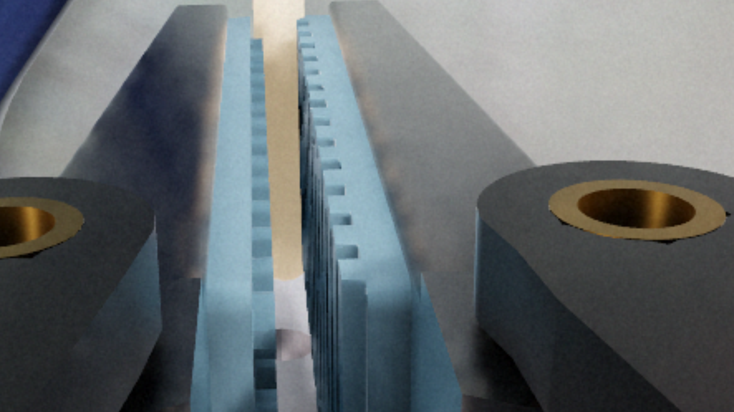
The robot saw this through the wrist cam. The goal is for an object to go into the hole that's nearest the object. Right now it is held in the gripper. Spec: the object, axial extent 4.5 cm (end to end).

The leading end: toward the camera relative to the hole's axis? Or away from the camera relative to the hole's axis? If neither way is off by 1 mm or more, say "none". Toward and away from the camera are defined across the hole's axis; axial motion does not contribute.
Toward
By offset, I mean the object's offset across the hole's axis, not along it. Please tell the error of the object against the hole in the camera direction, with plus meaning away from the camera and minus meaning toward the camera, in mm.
-2.7 mm
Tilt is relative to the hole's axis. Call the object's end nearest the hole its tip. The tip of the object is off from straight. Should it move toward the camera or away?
away
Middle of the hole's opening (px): (281, 344)
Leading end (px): (285, 275)
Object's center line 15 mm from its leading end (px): (281, 121)
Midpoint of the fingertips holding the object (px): (282, 138)
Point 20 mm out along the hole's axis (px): (279, 154)
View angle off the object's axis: 69 degrees
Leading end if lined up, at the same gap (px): (280, 263)
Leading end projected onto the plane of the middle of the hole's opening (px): (286, 357)
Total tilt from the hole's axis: 4 degrees
